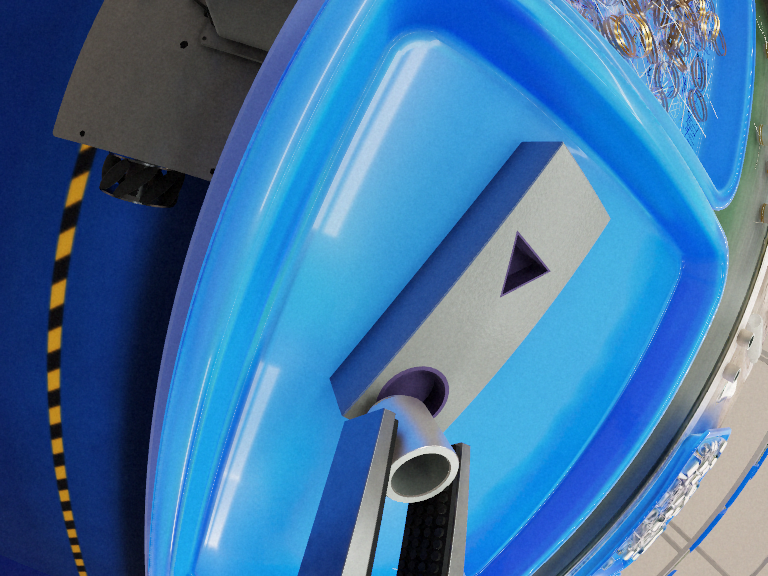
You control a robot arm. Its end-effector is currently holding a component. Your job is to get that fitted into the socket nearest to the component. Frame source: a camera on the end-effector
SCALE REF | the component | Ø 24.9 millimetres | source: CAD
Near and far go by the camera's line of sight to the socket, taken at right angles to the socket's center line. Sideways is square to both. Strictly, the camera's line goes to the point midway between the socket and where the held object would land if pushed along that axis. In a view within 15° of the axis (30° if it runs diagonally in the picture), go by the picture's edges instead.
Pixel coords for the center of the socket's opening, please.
(413, 400)

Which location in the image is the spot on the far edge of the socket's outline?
(425, 421)

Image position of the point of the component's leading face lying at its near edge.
(381, 398)

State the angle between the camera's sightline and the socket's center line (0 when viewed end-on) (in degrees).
42 deg

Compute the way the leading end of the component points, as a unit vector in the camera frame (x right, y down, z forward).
[-0.25, -0.29, 0.92]

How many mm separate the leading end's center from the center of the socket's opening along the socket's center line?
3.8 mm

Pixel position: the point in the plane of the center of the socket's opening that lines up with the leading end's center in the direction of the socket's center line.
(390, 412)
